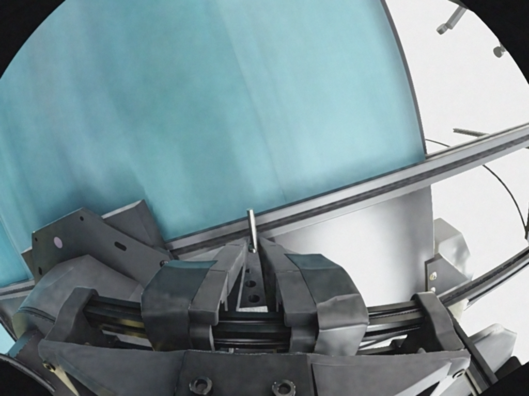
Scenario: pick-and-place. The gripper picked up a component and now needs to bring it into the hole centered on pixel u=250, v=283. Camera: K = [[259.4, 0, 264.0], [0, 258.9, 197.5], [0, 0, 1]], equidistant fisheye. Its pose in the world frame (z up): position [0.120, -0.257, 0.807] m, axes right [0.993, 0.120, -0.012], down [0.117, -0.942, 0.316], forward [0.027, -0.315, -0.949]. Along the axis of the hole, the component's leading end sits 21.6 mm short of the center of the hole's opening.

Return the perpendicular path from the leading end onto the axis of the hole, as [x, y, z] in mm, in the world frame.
[-1.3, -0.1, 6.5]

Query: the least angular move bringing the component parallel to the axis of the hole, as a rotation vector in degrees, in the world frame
[-1, 0, -8]

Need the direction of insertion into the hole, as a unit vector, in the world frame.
[0.08, -1.00, 0.00]

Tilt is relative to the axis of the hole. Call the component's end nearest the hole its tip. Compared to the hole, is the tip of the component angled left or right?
Right.

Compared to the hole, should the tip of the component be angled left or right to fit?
Left.

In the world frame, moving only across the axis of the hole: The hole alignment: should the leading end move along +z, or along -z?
+z

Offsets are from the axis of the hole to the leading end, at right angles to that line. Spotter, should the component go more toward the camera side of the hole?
Yes

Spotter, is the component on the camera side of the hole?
No

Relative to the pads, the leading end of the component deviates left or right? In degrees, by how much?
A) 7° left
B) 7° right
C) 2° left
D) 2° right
B

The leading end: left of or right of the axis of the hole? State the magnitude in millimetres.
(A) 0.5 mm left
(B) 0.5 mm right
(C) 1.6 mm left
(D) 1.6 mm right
D

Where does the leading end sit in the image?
(253, 250)

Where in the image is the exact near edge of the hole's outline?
(250, 287)

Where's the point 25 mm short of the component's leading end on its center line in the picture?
(248, 213)

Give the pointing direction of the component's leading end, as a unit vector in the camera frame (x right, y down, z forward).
[0.10, 0.94, 0.33]

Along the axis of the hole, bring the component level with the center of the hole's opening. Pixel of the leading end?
(253, 278)
